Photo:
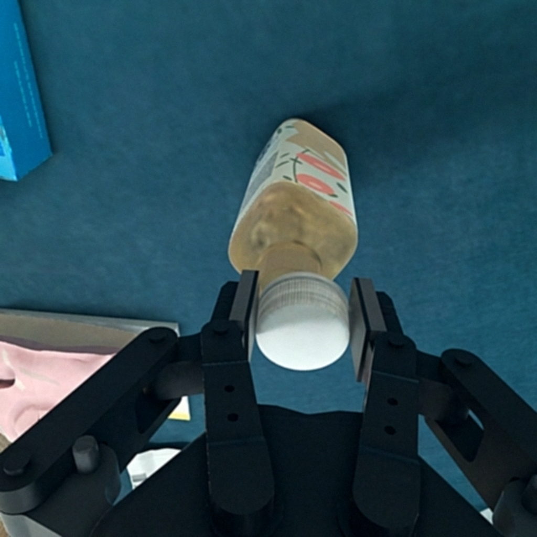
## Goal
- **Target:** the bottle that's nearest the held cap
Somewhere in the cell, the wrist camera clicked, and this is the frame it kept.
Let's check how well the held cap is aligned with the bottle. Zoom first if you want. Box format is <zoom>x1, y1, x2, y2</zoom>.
<zoom>240, 210, 410, 380</zoom>
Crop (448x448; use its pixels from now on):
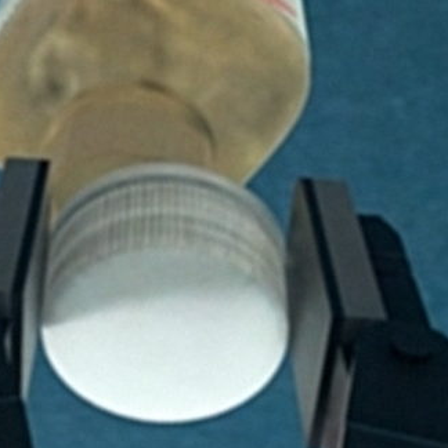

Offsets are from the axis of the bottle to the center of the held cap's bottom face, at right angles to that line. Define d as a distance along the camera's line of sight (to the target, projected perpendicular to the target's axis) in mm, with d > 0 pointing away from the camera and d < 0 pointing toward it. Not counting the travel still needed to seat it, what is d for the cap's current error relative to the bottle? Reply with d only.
-4.0

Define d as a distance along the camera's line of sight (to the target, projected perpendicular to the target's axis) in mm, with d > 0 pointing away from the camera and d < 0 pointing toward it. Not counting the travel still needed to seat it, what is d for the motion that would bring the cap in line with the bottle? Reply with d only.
4.0

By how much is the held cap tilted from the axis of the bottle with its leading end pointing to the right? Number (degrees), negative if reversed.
-1.3

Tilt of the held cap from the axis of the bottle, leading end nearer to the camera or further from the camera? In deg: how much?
Nearer, 2.0°

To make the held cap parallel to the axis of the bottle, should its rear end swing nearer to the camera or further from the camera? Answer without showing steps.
Nearer
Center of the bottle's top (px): (122, 228)
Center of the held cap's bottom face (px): (164, 258)
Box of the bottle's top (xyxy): [29, 150, 216, 301]
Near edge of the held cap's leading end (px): (173, 161)
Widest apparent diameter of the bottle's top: 187 px
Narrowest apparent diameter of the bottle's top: 150 px
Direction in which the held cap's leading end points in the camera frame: [0.07, -0.57, 0.82]
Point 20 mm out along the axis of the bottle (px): (114, 304)
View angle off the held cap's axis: 39.9°
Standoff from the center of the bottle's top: 12.5 mm
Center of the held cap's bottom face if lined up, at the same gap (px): (117, 274)
